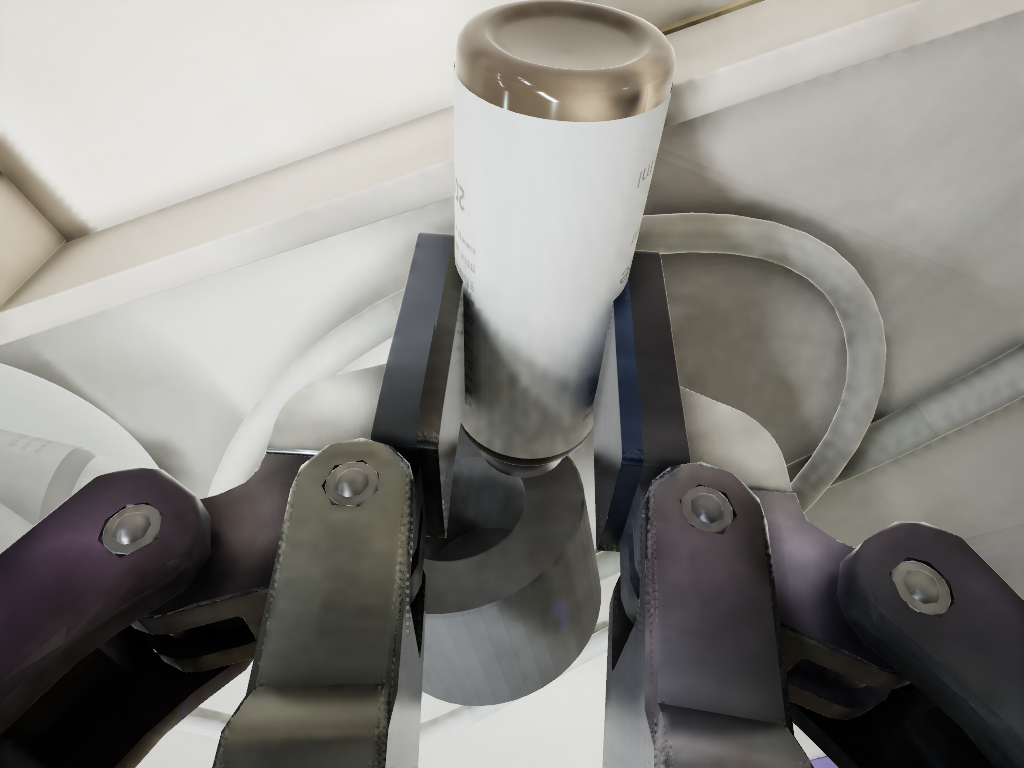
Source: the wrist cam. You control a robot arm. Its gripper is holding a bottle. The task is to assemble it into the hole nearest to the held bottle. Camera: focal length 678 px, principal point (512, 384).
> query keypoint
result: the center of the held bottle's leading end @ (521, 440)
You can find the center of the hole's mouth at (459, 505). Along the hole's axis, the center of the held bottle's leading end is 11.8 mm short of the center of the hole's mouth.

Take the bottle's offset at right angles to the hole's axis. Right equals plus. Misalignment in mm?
14.6 mm

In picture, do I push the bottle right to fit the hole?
No

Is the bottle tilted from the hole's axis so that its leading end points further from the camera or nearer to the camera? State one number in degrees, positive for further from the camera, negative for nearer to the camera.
13

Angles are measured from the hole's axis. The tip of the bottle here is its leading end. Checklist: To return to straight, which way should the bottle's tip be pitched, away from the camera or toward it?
The tip should be pitched 13° toward the camera.

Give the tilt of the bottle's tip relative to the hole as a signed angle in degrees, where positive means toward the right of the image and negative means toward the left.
-11°

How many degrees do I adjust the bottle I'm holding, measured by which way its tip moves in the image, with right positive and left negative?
11°

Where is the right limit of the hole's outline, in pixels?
(523, 485)

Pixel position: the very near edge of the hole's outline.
(471, 557)

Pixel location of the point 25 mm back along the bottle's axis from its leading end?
(532, 341)

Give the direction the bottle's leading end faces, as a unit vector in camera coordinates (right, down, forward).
[-0.06, 0.67, 0.74]

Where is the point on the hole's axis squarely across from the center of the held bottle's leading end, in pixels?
(443, 461)

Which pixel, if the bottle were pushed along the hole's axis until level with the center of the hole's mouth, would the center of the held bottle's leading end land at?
(532, 485)

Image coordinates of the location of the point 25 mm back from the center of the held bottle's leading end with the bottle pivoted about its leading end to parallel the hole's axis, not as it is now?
(494, 326)
